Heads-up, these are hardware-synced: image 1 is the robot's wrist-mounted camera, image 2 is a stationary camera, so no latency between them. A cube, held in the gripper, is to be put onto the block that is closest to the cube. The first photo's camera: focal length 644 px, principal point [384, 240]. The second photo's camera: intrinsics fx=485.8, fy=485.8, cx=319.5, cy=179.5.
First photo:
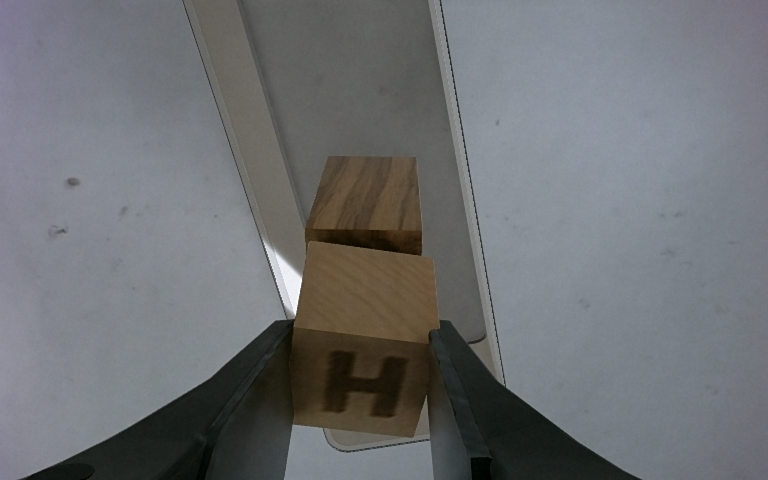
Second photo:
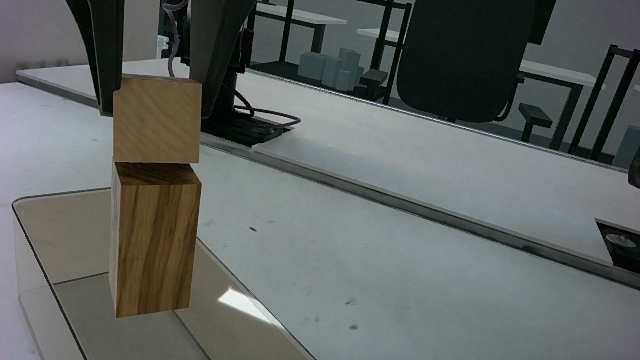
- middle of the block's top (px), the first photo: [363, 281]
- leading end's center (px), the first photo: [362, 295]
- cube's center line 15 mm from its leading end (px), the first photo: [360, 338]
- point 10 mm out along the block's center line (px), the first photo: [361, 301]
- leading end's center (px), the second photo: [156, 154]
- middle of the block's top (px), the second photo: [156, 169]
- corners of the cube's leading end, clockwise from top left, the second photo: [117, 146], [192, 148], [199, 163], [113, 162]
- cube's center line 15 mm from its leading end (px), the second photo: [157, 116]
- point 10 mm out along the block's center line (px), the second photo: [157, 145]
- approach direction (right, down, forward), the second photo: [-0.19, 0.91, 0.37]
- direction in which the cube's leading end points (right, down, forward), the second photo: [-0.09, 0.97, 0.23]
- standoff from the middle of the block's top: 6 mm
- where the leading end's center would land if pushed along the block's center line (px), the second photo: [155, 168]
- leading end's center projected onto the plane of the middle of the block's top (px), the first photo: [364, 284]
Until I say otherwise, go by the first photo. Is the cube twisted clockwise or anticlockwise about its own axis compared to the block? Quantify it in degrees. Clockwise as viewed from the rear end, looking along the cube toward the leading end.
clockwise, 9°
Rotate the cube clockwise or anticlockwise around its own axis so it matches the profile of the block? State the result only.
anticlockwise
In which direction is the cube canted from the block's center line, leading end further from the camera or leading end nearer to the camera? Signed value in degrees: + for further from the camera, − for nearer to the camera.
-10
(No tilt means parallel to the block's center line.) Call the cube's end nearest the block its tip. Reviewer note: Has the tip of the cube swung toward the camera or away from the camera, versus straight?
The tip has swung 10° toward the camera.
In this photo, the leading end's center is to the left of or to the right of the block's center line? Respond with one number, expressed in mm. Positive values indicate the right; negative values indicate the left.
0
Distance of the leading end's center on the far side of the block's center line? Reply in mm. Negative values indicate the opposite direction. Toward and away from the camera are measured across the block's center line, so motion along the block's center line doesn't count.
+1
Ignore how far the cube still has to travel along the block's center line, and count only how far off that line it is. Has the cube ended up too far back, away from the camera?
Yes
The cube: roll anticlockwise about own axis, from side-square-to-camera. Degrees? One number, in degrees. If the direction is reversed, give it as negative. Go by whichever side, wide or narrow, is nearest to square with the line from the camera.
-6
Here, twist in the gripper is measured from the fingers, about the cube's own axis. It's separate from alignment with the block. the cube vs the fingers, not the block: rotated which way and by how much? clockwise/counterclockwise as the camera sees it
clockwise, 9°
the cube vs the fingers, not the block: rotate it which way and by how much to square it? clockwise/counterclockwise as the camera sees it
counterclockwise, 9°
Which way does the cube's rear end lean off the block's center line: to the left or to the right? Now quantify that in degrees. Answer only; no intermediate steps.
right, 2°
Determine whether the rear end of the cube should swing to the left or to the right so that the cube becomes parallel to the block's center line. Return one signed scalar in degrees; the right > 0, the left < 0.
-2
